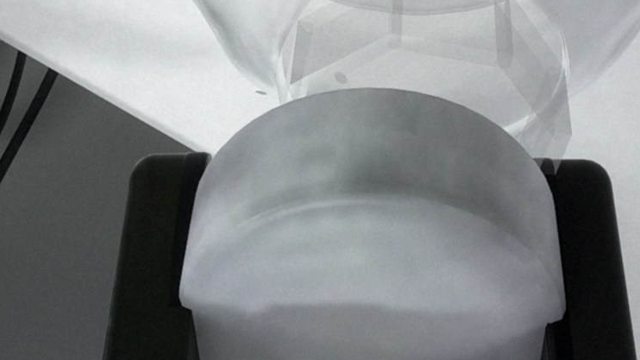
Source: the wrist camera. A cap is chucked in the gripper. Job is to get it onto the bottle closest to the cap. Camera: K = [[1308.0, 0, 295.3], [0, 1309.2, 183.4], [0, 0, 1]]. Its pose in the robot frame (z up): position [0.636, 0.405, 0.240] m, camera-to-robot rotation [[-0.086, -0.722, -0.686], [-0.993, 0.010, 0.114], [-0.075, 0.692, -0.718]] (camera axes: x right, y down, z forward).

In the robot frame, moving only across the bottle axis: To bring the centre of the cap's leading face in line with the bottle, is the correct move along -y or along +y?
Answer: -y
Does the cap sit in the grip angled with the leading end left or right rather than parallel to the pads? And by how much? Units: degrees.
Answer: 1° right
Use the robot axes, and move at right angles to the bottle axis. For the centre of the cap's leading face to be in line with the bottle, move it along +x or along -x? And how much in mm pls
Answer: 5 mm +x
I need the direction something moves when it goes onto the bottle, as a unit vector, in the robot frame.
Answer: [0.00, 0.00, -1.00]
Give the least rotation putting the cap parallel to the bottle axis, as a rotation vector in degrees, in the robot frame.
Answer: [-1, 0, 0]
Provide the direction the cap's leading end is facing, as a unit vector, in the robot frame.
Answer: [0.00, 0.01, -1.00]
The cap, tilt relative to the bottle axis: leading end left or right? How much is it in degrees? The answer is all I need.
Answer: 1° left
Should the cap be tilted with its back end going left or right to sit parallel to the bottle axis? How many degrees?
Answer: 1° left
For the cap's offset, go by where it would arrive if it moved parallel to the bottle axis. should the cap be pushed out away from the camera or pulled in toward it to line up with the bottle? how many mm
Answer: pulled in toward the camera, 6 mm
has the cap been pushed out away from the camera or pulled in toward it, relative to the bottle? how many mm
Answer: pushed out away from the camera, 6 mm
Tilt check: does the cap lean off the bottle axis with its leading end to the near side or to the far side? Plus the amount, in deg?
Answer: 0°
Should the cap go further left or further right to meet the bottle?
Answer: right
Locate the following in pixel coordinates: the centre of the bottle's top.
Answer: (420, 153)
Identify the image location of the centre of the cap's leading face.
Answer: (373, 219)
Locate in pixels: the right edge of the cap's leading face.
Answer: (553, 223)
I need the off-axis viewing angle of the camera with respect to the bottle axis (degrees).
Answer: 42
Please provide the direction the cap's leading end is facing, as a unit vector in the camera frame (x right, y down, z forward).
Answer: [0.06, -0.69, 0.72]
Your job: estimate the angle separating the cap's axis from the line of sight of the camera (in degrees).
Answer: 46
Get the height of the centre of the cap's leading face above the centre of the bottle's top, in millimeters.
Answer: 2
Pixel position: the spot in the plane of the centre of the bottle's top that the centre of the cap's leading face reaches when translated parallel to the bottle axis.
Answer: (373, 201)
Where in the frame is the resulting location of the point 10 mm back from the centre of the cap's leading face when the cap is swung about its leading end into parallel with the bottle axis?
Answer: (368, 311)
